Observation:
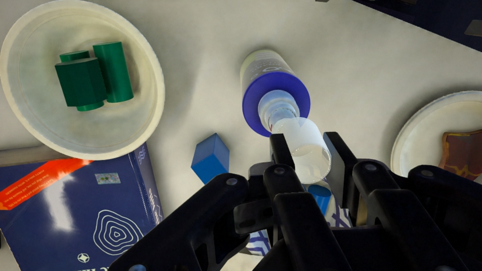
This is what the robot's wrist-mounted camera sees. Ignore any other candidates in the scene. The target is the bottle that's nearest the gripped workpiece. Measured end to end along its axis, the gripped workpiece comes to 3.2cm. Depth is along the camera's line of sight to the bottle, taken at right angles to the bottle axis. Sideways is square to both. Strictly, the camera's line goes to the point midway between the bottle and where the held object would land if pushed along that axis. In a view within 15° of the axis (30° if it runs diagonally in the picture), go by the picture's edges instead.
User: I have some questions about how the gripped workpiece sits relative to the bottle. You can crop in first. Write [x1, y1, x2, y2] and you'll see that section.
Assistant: [250, 80, 350, 180]
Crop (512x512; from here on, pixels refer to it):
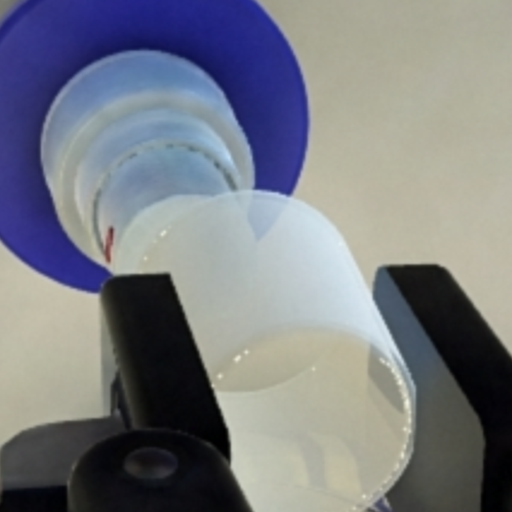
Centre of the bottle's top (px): (186, 264)
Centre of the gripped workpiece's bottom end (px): (242, 296)
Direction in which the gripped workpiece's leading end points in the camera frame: [-0.02, -0.39, 0.92]
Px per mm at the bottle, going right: 8.6
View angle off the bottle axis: 22.8°
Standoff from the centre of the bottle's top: 16 mm
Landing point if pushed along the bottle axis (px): (219, 244)
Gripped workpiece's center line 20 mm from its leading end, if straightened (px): (277, 375)

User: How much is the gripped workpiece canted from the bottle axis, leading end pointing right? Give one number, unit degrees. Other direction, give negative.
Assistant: -0.2

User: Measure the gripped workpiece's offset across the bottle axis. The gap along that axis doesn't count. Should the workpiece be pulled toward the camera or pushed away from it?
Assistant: pushed

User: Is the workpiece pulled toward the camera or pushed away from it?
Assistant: pulled

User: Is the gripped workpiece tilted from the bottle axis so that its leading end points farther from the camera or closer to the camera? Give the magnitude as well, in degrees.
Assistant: 0.9° closer
